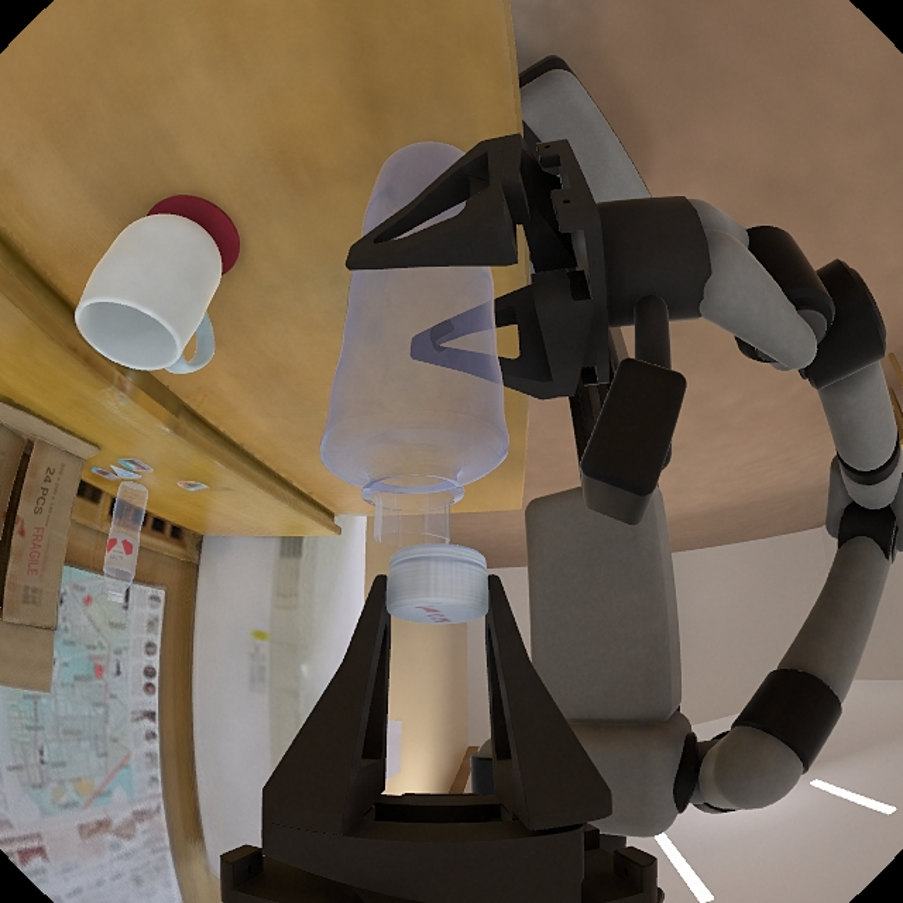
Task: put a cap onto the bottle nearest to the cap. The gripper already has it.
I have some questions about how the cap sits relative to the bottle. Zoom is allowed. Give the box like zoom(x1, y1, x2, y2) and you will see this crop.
zoom(340, 470, 540, 670)
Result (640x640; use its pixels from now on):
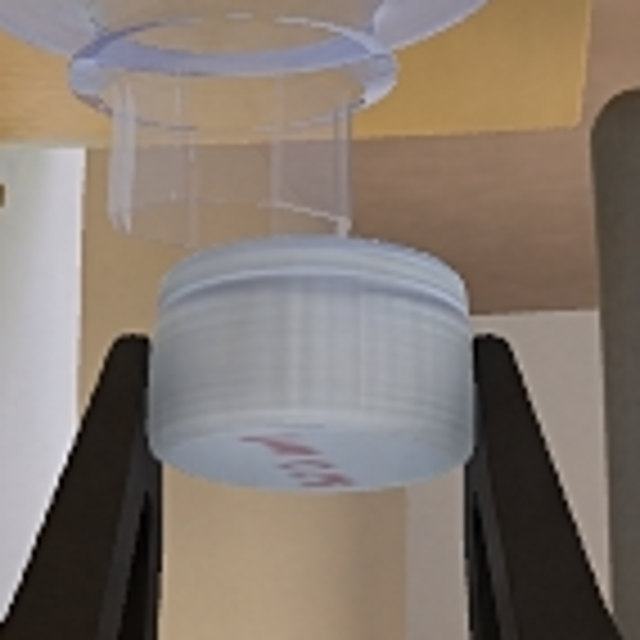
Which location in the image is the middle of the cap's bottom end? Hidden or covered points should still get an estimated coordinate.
[312, 292]
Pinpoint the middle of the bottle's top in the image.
[230, 228]
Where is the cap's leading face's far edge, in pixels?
[308, 339]
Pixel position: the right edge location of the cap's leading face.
[464, 294]
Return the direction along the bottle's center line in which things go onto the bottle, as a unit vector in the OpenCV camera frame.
[-0.01, -0.91, 0.41]
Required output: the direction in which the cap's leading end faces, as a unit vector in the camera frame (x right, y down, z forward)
[0.00, -0.81, 0.58]
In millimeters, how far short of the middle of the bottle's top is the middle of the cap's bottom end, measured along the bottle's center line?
7.4 mm
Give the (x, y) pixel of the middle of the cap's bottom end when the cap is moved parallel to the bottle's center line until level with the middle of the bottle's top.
[313, 223]
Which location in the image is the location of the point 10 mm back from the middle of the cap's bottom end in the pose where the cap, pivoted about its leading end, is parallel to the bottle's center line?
[312, 386]
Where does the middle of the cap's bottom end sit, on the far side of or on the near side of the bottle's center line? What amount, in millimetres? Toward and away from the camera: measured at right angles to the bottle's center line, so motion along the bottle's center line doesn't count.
Hard to tell from this view: somewhere between 12.0 mm to the near side and 1.0 mm to the near side. A closer look or another angle would help.
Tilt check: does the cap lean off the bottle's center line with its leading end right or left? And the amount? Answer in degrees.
1 deg right
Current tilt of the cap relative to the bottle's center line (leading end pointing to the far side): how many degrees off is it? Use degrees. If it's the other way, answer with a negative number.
11
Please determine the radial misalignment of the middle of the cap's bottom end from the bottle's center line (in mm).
9.6
